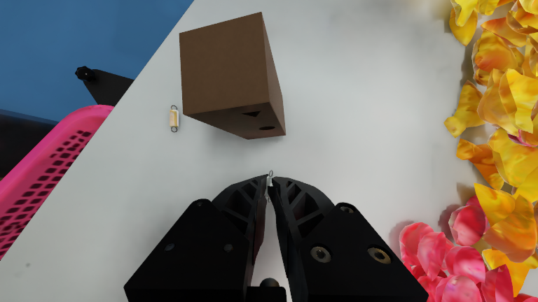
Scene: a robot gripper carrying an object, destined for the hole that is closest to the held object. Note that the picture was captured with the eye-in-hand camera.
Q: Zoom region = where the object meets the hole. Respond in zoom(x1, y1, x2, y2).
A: zoom(200, 90, 340, 230)
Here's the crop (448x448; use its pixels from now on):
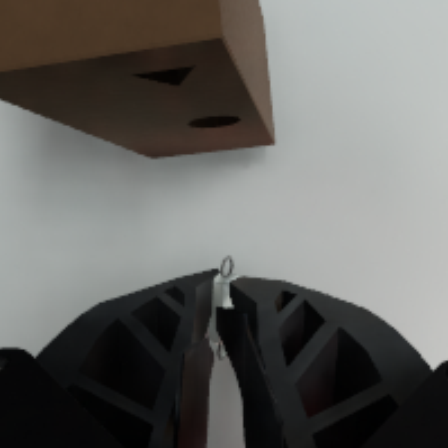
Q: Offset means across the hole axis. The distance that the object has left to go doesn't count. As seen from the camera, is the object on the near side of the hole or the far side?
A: far
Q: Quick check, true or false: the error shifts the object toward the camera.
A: False
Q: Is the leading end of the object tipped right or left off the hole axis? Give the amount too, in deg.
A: right, 7°
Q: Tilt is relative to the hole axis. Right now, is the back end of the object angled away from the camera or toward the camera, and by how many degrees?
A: Away from the camera, 13 degrees
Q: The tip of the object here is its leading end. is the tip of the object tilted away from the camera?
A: no
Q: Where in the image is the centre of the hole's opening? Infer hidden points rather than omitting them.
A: (214, 122)
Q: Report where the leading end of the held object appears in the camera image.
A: (227, 255)
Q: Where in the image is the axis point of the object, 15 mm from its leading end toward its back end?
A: (224, 315)
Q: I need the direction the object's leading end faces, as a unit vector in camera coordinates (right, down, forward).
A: [0.04, -0.99, -0.16]
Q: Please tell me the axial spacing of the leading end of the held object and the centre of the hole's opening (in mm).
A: 30.2 mm
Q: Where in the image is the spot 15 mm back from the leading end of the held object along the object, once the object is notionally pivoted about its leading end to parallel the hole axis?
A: (233, 319)
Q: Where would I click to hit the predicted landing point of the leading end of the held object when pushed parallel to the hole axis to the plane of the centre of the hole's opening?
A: (216, 128)
